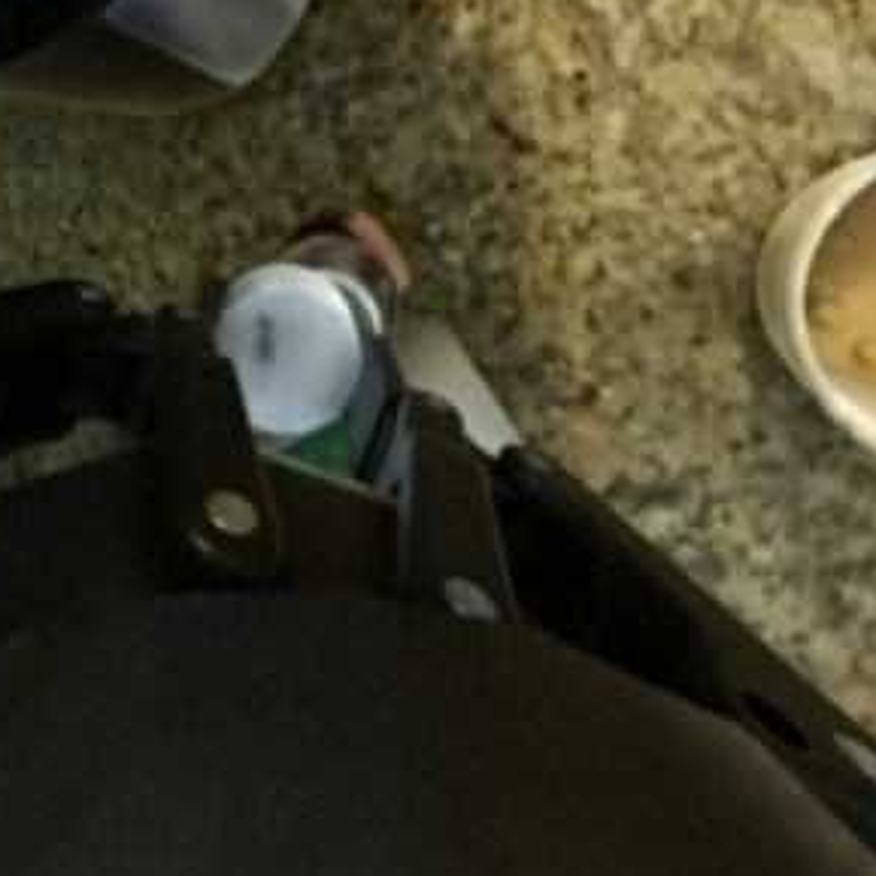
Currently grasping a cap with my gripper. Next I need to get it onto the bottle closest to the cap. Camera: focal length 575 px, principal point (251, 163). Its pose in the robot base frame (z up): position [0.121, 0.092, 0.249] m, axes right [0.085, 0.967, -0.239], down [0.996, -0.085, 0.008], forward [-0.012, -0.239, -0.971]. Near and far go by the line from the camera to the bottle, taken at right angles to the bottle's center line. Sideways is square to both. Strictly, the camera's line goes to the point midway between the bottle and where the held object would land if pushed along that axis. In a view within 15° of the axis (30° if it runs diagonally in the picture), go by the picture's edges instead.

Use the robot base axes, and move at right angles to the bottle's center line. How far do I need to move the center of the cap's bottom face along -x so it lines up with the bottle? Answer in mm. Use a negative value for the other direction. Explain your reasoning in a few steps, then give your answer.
Move right ≈ 9.8 mm, along [0.53, 0.85, 0.00]
Move to the far side ≈ -0.9 mm, along [0.85, -0.53, 0.00]
x: 9.8 × 0.53 + -0.9 × 0.85 = 4.4 mm
Final answer: -4.4
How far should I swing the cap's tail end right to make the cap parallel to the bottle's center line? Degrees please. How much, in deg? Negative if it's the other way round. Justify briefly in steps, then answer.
Leading end at (281, 334)
10 mm back along its center line: (282, 347)
If it were straight, that would be at (274, 345)
The difference has a component of 8.3 px right
At about 3.8 px/mm, that's 8.3 / 3.8 = 2.2 mm
Its tail end leans asin(2.2 / 10) = 13° that way, so its leading end points left
Final answer: -13
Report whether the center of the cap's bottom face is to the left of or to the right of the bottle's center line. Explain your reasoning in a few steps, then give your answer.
Leading end at (281, 334), bottle at (317, 339)
Gap along the axis ≈ 9.5 mm
Pushed straight on, it lands at (287, 325)
Its miss has a component of 33.4 px left
Scale that way ≈ 3.42 px/mm
Offset = 33.4 / 3.42 = 9.8 mm
Final answer: Left
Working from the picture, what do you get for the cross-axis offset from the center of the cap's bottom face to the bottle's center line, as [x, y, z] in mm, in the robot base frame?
[4.4, 8.8, 0.0]
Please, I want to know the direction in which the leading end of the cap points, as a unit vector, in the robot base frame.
[-0.07, -0.22, -0.97]
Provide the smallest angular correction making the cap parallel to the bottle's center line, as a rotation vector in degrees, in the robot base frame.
[12, -4, 0]
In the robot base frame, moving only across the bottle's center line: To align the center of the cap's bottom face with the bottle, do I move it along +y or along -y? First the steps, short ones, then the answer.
Move right ≈ 9.8 mm, along [0.53, 0.85, 0.00]
Move to the far side ≈ -0.9 mm, along [0.85, -0.53, 0.00]
y: 9.8 × 0.85 + -0.9 × -0.53 = 8.8 mm
Final answer: +y
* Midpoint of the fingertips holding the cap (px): (283, 337)
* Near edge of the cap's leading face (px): (313, 270)
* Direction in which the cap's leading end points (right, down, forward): [0.02, -0.06, 1.00]
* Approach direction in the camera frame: [0.24, -0.01, 0.97]
